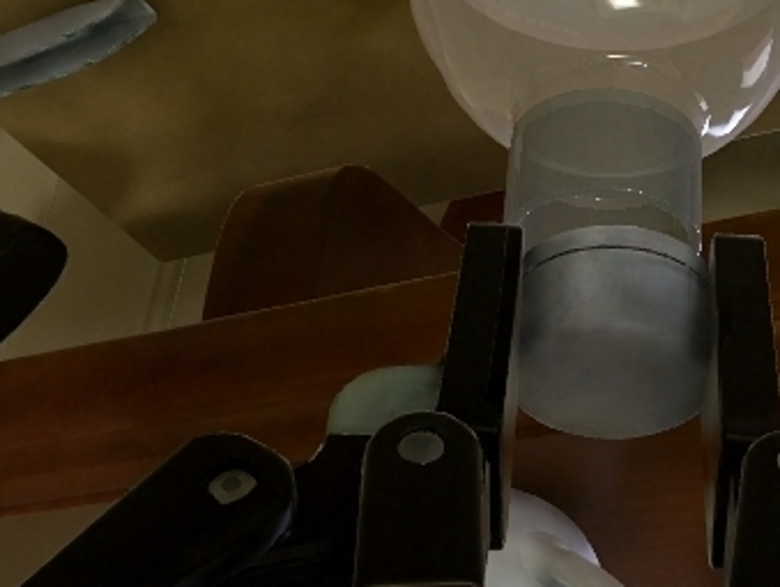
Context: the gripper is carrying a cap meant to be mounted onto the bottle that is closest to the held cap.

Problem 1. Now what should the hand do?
Swing the cap's tail end 6.4° farther from the camera, pivoting on its leading end. Move the cap 1.7 mm left and 2.6 mm closer to the camera. Then push it straight on.
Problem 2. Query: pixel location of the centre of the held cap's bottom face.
(612, 287)
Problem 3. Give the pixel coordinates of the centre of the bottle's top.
(601, 245)
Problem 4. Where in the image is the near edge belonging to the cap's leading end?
(615, 221)
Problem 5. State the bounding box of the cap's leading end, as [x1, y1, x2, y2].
[510, 222, 715, 347]
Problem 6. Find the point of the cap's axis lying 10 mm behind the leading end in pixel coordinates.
(611, 351)
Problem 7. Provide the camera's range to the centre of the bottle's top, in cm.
19.8 cm
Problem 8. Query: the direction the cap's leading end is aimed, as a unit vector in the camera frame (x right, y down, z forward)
[0.03, -0.73, 0.69]
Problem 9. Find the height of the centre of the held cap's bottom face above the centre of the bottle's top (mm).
4.7
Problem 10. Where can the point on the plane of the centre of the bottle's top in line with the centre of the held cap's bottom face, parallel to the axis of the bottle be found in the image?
(613, 257)
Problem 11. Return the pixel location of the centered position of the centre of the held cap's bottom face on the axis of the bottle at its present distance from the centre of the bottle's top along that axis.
(599, 276)
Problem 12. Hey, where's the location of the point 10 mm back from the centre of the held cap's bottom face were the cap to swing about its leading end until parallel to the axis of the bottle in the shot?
(609, 356)
